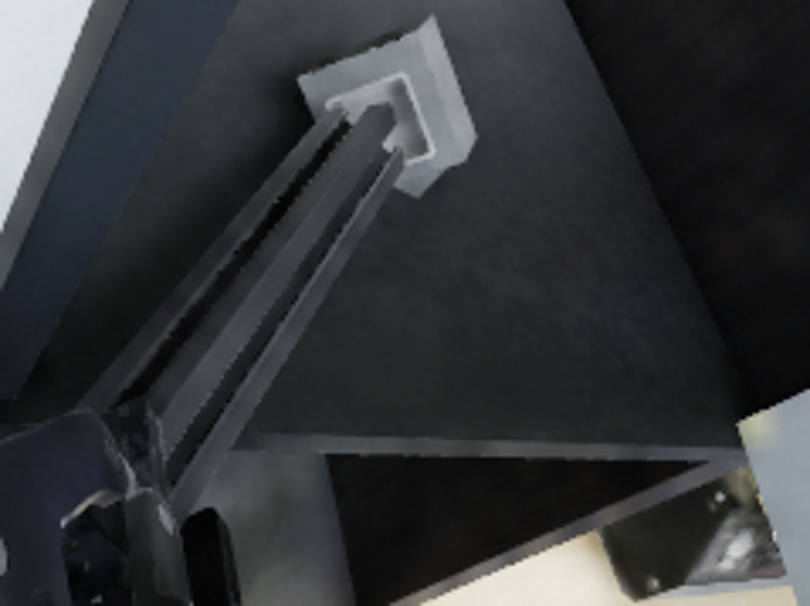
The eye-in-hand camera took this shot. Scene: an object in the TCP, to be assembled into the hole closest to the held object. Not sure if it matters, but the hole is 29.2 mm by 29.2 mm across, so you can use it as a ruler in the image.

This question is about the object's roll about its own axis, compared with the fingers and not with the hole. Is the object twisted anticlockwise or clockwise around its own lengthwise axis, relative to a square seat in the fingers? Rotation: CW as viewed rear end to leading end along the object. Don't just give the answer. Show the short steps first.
Across its leading end, its midline runs from [357, 106] to [373, 171]
Square in the fingers, that would run from [351, 107] to [378, 170]
So it's rolled about 9° clockwise
Answer: clockwise

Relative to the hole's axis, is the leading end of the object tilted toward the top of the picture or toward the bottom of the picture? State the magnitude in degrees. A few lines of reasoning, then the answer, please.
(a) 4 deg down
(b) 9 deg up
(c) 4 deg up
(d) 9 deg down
Leading end at [365, 139]
50 mm back along its center line: [314, 209]
If it were straight, that would be at [324, 188]
The difference has a component of 22.6 px toward the bottom of the picture
At about 3.03 px/mm, that's 22.6 / 3.03 = 7.5 mm
Its rear end leans asin(7.5 / 50) = 9° that way, so its leading end points toward the top of the picture
Answer: b

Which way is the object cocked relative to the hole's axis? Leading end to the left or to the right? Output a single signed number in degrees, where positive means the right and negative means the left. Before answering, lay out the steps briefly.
Leading end at [365, 139]
50 mm back along its center line: [314, 209]
If it were straight, that would be at [324, 188]
The difference has a component of 10.1 px to the left
At about 3.14 px/mm, that's 10.1 / 3.14 = 3.2 mm
Its rear end leans asin(3.2 / 50) = 4° that way, so its leading end points to the right
Answer: 4
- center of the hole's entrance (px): [380, 128]
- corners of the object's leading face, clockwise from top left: [324, 110], [391, 102], [406, 168], [341, 173]
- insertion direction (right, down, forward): [0.33, -0.46, 0.82]
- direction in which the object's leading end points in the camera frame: [0.39, -0.57, 0.72]
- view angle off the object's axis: 32 deg
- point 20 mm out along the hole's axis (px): [366, 145]
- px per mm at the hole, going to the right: 2.7
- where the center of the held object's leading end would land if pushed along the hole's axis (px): [375, 127]
